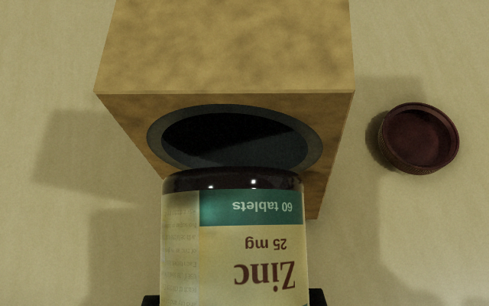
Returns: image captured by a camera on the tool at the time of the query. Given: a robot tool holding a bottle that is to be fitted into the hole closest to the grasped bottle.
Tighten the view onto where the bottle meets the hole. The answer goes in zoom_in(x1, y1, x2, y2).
zoom_in(130, 36, 400, 306)
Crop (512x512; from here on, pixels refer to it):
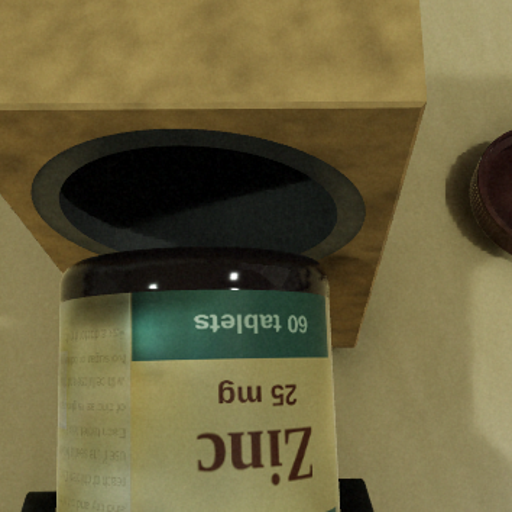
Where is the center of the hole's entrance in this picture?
(198, 216)
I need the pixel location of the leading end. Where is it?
(194, 264)
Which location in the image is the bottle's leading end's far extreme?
(191, 279)
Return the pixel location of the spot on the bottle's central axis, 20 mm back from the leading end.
(196, 378)
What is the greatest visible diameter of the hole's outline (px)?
279
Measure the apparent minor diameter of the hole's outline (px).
119
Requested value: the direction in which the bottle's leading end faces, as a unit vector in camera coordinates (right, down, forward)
[-0.02, -0.98, 0.20]
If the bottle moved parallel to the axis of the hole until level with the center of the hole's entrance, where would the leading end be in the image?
(196, 233)
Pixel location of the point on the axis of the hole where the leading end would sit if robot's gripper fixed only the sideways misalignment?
(195, 248)
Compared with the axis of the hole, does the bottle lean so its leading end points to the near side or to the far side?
Near side
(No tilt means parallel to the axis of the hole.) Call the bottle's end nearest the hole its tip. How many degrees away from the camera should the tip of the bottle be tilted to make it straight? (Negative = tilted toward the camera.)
13°
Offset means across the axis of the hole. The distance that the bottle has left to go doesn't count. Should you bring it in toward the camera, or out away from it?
In toward the camera
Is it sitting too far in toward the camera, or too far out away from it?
Too far out away from it
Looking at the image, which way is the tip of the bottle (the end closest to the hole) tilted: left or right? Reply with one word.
left
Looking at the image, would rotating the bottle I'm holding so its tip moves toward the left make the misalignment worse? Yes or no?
Yes
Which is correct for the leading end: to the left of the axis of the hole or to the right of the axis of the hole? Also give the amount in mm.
0.0 mm
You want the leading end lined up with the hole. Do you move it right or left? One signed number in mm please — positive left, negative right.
0.0
